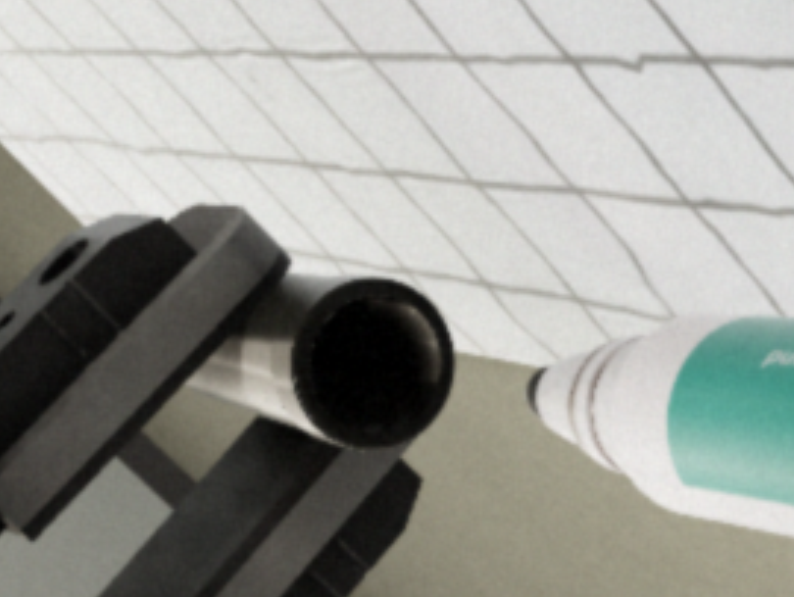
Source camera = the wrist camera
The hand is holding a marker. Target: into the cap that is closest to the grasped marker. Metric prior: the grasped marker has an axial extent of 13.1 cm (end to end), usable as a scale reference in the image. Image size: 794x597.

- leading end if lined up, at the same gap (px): (450, 379)
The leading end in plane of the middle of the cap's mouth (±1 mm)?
no
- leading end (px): (532, 391)
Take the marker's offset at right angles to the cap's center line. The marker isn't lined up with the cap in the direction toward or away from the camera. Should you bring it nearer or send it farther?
Nearer
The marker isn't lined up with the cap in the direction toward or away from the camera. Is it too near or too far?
Too far
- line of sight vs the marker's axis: 25 degrees
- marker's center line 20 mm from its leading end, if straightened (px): (635, 411)
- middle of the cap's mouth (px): (377, 364)
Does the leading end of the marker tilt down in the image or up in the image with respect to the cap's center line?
down
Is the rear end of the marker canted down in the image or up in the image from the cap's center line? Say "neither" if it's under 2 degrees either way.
neither
